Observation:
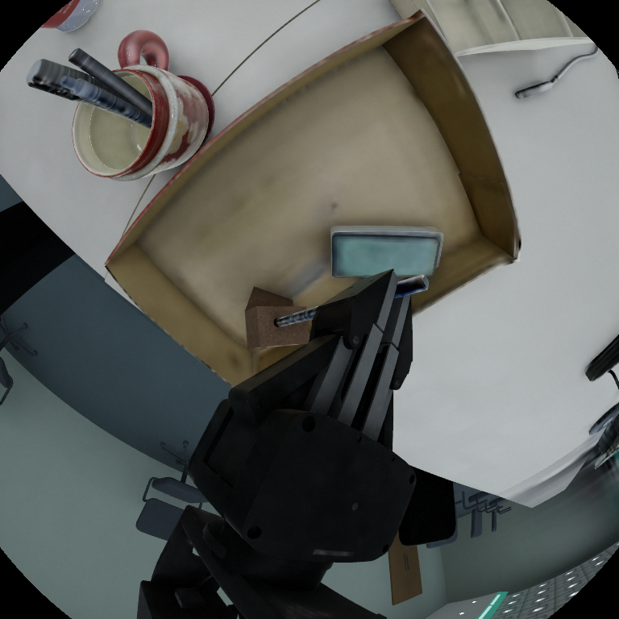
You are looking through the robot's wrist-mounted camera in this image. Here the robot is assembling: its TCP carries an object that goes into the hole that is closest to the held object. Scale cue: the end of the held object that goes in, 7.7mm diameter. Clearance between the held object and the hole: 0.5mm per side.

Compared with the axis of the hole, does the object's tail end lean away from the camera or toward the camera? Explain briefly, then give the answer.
If it were straight, the object would be seen about 30° from end-on
It's seen about 34° from end-on
Its tail end leans 34 - 30 = 4° away from the camera, so its leading end points toward the camera
Answer: away
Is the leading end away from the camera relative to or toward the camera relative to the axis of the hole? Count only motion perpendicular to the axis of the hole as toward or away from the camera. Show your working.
Leading end at (279, 322), hole at (278, 322)
Gap along the axis ≈ 5.8 mm
Pushed straight in, it lands at (276, 323)
Its miss has a component of 1.7 px toward the camera
Scale that way ≈ 0.98 px/mm
Offset = 1.7 / 0.98 = 1.7 mm
Answer: toward
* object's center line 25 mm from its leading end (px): (296, 317)
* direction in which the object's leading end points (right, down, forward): [-0.62, 0.19, 0.76]
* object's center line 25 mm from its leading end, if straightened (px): (295, 318)
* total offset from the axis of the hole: 1.7 mm
